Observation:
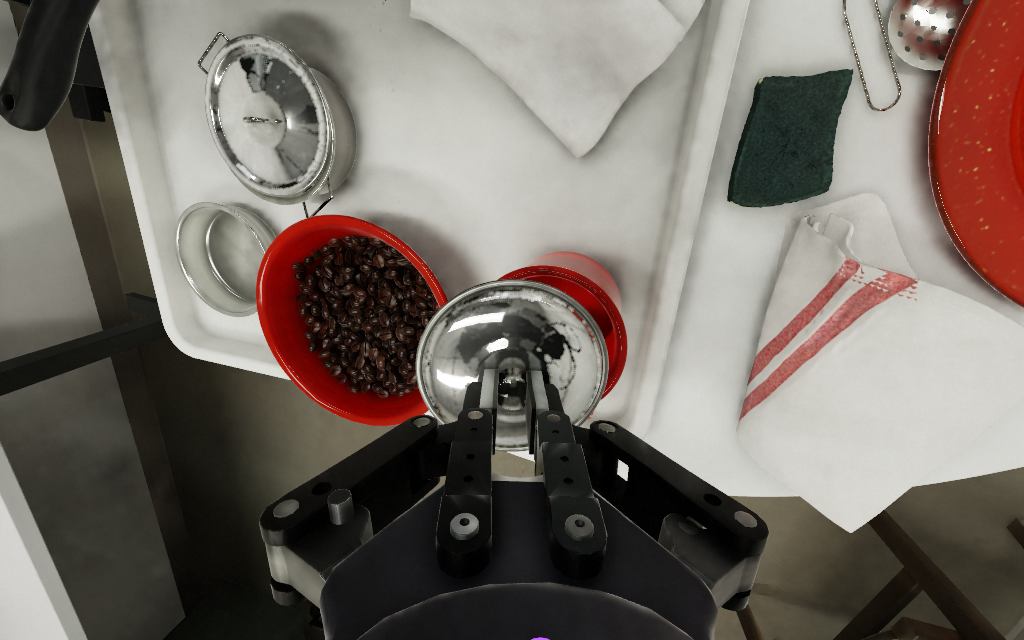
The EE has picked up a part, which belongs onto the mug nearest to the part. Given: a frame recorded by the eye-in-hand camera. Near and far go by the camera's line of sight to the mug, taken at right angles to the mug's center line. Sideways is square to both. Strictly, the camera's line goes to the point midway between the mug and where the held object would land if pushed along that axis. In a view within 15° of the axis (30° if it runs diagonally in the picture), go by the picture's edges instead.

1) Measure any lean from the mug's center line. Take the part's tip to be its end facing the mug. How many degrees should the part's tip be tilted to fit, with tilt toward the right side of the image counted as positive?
15°

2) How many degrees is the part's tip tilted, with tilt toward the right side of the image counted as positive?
-15°

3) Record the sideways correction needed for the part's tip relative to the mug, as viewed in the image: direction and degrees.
Right, 15°

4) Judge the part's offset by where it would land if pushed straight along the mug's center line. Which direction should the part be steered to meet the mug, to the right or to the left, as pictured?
It should be steered to the right.

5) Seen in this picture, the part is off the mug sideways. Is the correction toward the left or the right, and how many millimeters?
Toward the right, 8.4 mm
